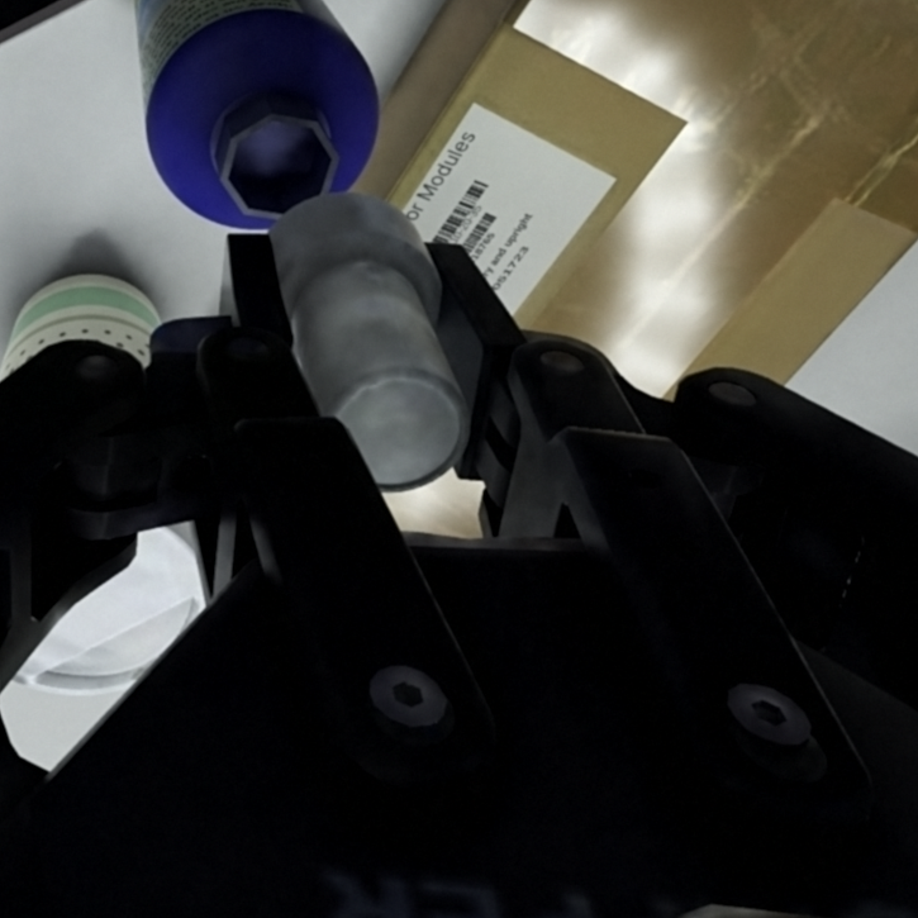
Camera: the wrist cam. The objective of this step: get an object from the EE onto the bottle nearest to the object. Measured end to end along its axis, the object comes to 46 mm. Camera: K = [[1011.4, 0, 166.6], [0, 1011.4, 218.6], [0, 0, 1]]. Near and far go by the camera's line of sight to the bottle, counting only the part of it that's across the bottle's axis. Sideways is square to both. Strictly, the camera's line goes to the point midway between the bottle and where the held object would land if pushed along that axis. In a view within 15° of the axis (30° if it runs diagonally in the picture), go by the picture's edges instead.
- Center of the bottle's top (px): (280, 169)
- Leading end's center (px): (339, 270)
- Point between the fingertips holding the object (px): (336, 287)
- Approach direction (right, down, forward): [-0.06, -0.46, 0.89]
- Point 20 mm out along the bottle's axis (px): (298, 216)
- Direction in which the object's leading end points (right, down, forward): [-0.01, -0.41, 0.91]
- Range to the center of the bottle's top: 19.9 cm
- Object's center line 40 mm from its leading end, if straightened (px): (403, 422)
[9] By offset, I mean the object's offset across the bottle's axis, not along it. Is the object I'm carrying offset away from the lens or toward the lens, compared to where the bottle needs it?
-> It's offset away from the lens.
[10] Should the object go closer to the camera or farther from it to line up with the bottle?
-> Closer
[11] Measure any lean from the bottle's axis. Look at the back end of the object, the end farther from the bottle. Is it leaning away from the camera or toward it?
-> Toward it
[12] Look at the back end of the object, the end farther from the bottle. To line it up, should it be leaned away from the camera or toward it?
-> Away
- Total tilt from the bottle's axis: 5°
